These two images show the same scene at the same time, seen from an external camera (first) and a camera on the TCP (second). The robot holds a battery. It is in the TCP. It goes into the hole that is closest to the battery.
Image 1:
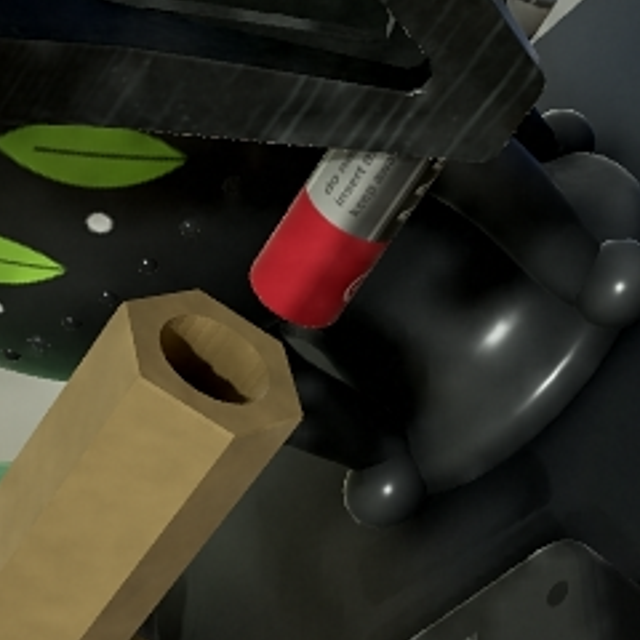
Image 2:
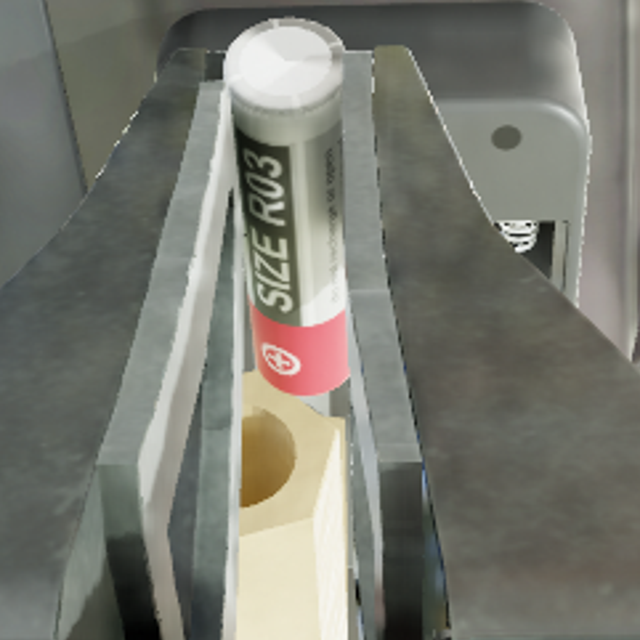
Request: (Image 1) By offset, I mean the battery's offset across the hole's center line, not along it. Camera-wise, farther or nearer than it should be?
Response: Nearer

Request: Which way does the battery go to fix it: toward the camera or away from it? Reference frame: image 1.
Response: Away from the camera, 8.1 mm.

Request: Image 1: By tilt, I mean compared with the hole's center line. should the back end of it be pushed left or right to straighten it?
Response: right

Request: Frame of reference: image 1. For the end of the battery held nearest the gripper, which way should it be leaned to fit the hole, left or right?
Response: right

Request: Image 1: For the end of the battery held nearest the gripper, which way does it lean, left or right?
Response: left
